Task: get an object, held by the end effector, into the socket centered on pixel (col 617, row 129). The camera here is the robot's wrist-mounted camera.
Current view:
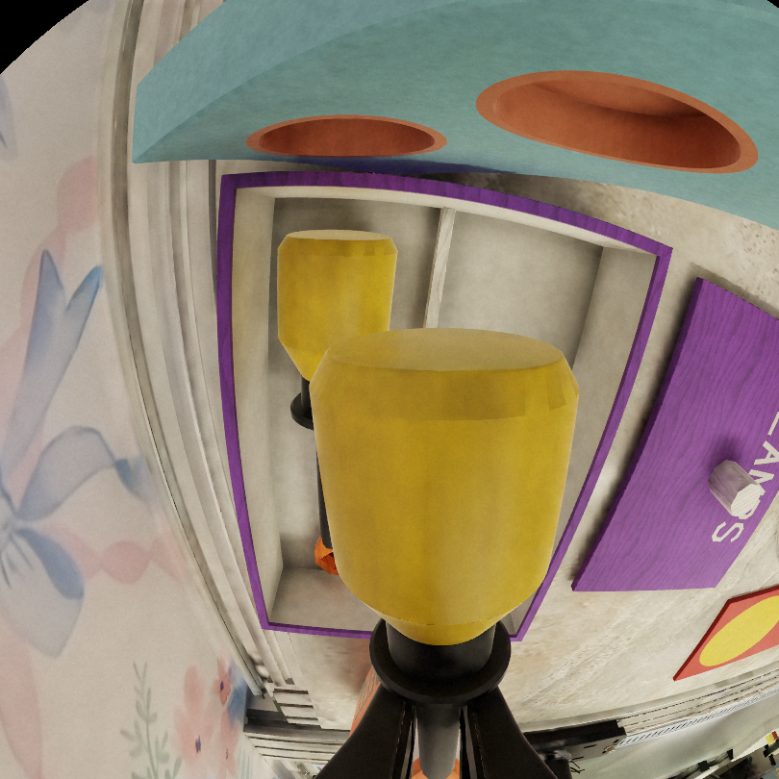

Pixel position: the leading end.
(444, 343)
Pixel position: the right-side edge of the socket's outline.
(729, 165)
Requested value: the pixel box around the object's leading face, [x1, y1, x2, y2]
[319, 326, 570, 374]
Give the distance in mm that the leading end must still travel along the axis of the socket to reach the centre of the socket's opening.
36.0 mm
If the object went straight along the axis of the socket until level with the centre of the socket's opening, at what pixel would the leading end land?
(467, 72)
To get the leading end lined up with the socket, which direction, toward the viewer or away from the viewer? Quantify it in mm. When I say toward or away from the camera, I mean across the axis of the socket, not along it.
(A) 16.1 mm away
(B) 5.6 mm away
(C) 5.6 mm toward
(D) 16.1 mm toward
A
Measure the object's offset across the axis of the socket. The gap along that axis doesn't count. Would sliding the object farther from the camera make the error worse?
No
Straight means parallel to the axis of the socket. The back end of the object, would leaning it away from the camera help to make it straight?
Yes
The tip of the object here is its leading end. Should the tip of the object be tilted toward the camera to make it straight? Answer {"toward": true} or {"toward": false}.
{"toward": true}
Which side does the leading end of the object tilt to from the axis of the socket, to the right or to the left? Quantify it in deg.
Left, 5°
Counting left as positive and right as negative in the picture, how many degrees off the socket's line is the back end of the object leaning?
-5°
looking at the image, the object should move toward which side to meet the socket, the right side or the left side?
the right side
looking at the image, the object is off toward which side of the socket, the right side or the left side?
the left side
